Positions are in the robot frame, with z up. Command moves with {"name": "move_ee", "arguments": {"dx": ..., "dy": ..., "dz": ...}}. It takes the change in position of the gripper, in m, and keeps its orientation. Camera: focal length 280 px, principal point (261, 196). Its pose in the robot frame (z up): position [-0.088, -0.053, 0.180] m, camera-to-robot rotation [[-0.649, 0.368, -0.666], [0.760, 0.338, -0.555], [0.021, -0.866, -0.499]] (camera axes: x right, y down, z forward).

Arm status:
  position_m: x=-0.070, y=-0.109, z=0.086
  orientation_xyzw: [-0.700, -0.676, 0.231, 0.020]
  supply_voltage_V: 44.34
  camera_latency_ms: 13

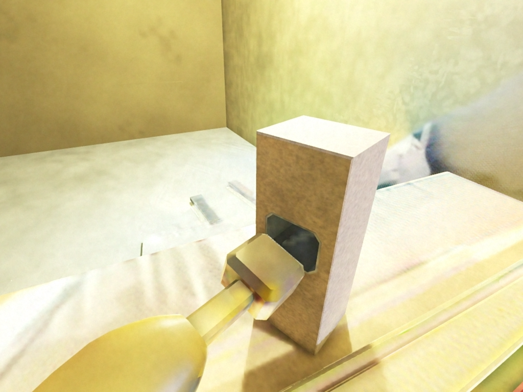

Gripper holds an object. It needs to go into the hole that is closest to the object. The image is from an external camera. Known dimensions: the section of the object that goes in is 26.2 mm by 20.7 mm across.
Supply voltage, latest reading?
44.34 V
